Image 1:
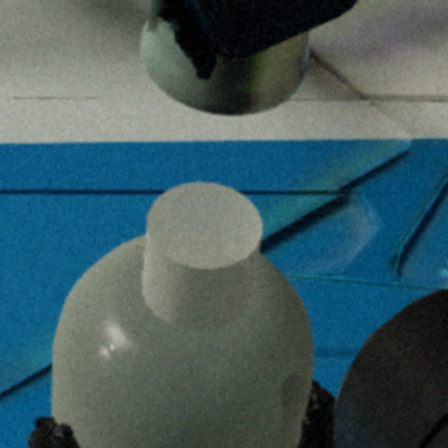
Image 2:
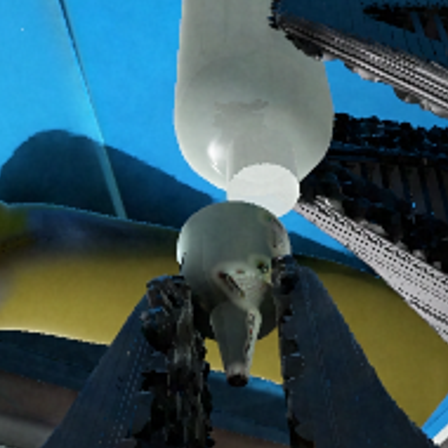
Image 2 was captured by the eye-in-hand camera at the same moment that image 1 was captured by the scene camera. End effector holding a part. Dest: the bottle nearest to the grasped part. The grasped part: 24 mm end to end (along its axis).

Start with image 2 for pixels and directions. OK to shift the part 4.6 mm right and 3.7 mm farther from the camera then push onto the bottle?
Not yet. Swing the part's tail end 4° farther from the camera, pivoting on its leading end. Then make that move, and slide it straight on.
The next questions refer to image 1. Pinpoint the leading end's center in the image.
(223, 59)
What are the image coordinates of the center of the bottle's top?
(204, 224)
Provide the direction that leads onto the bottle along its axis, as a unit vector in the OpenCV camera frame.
[-0.03, 0.57, 0.82]
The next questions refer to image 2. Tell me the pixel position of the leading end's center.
(233, 245)
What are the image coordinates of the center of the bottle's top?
(263, 192)
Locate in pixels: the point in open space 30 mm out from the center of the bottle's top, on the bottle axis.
(275, 347)
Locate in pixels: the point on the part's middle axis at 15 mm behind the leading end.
(235, 325)
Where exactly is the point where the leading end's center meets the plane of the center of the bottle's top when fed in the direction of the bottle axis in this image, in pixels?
(231, 175)
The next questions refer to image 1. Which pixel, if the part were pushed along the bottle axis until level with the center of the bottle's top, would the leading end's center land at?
(209, 178)
